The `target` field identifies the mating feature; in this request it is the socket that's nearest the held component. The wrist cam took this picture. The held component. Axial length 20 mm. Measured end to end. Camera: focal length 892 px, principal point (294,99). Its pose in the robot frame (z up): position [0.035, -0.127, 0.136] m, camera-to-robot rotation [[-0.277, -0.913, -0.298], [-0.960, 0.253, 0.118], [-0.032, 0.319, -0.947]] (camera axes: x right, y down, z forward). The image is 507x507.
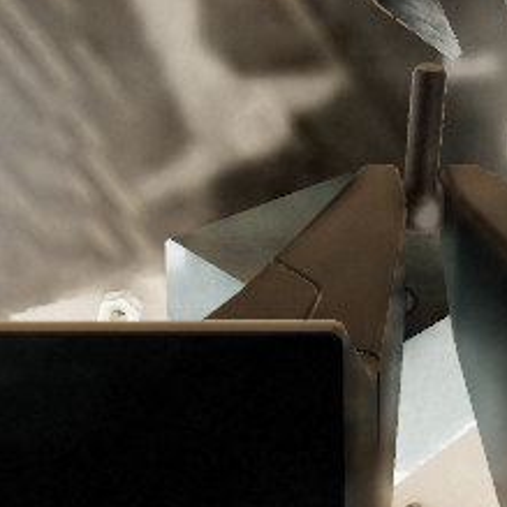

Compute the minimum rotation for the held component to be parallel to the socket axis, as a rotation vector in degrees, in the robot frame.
[1, 2, 0]
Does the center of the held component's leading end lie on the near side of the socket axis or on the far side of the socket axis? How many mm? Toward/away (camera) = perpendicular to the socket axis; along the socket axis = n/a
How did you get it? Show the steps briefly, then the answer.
Leading end at (417,222), socket at (381,298)
Gap along the axis ≈ 8.9 mm
Pushed straight in, it lands at (411,286)
Its miss has a component of 15.8 px to the far side
Scale that way ≈ 4.14 px/mm
Offset = 15.8 / 4.14 = 3.8 mm
Answer: far side, 3.8 mm
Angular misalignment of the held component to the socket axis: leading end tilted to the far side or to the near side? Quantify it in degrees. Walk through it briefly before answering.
If it were straight, the held component would be seen about 64° from end-on
It's seen about 62° from end-on
Its tail end leans 64 - 62 = 2° to the near side, so its leading end points to the far side
Answer: far side, 2 deg
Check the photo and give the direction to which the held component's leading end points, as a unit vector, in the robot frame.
[-0.95, 0.30, -0.04]
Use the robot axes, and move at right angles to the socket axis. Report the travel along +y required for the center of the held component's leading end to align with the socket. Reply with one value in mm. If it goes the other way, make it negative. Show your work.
Move right ≈ -3.7 mm, along [-0.31, -0.94, 0.12]
Move to the far side ≈ -3.8 mm, along [-0.04, -0.11, -0.99]
y: -3.7 × -0.94 + -3.8 × -0.11 = 3.9 mm
Answer: +3.9
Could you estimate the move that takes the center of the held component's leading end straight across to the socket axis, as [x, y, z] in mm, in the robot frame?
[1.3, 3.9, 3.4]
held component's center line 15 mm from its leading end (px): (427,109)
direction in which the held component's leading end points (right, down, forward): [-0.03, 0.94, 0.35]
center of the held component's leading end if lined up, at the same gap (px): (385,233)
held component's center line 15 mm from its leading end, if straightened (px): (426,107)
